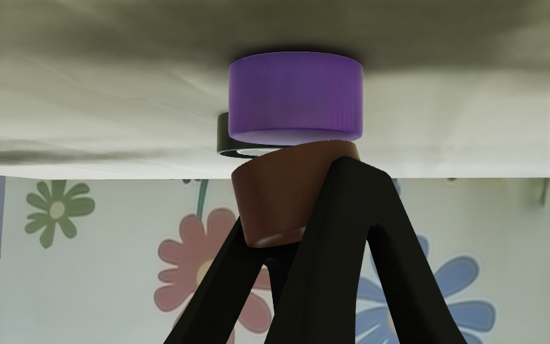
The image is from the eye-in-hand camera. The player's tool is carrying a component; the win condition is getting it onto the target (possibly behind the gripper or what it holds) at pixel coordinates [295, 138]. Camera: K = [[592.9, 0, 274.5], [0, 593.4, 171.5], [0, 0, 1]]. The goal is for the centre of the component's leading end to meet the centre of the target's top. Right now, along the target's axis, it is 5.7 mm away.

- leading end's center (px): [293, 161]
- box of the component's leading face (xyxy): [230, 139, 356, 181]
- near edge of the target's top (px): [295, 129]
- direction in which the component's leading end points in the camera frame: [-0.23, -0.95, 0.21]
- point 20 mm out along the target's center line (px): [294, 224]
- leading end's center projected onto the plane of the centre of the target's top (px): [293, 137]
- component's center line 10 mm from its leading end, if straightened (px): [293, 205]
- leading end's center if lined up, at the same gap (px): [295, 162]

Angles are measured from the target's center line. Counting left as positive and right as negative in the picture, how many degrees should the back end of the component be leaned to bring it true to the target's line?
14°

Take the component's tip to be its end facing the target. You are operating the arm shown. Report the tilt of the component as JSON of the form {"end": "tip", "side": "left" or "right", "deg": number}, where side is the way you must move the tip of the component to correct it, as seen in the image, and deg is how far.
{"end": "tip", "side": "right", "deg": 14}

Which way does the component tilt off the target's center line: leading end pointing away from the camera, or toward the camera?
away

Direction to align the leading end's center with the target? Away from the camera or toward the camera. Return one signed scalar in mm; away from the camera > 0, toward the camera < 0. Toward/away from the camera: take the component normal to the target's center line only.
3
